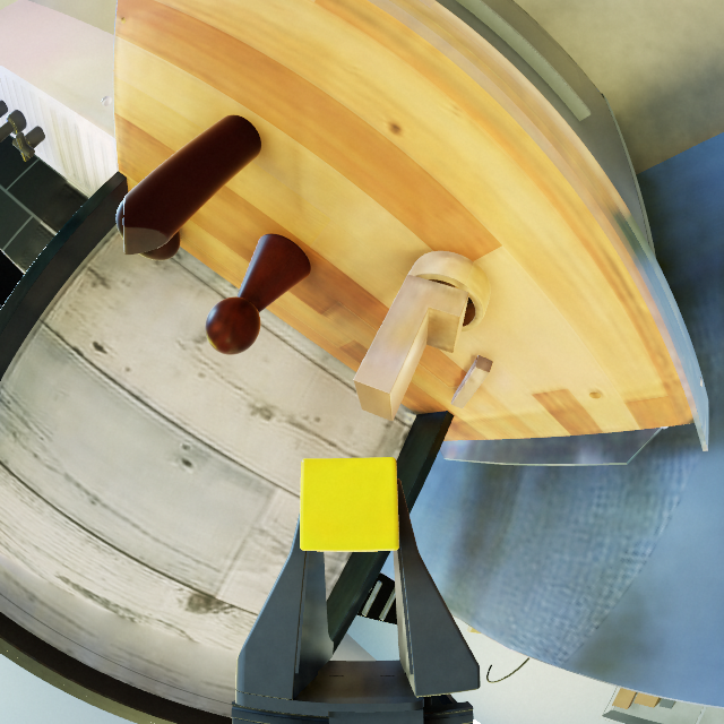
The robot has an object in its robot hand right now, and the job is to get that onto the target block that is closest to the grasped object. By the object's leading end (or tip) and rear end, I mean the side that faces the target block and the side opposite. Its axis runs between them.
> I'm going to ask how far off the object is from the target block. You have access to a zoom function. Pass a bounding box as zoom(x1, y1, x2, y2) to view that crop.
zoom(260, 310, 560, 610)
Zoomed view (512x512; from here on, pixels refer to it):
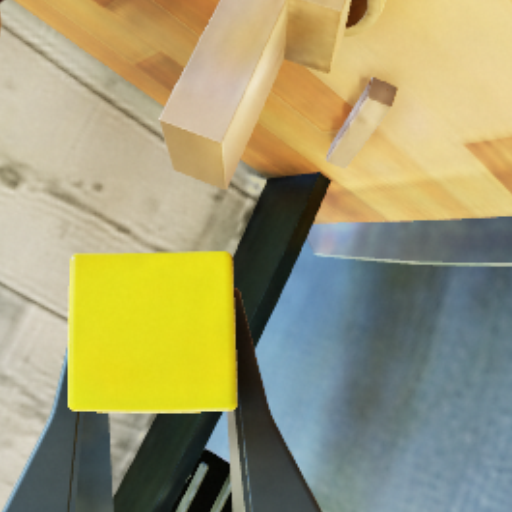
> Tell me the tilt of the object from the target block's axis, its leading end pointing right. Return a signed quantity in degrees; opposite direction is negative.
-26
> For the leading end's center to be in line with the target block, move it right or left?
left
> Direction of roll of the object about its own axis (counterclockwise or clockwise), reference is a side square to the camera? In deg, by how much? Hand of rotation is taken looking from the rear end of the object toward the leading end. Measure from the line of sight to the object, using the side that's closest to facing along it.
4° counterclockwise
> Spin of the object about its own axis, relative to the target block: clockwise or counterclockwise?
clockwise
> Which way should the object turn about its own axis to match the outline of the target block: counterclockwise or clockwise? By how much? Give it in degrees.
5° counterclockwise
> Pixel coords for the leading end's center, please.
(160, 275)
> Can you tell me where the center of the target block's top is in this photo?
(195, 159)
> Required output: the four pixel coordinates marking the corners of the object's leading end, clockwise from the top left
(68, 252), (232, 249), (221, 289), (114, 291)
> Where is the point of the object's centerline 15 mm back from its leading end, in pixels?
(161, 342)
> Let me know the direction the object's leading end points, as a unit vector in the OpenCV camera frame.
[-0.02, -0.90, 0.43]
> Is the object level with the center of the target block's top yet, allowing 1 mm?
no
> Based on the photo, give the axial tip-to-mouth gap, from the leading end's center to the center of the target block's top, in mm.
28.4
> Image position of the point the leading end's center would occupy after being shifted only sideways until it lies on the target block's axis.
(142, 267)
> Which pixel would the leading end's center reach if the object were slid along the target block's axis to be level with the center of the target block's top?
(212, 166)
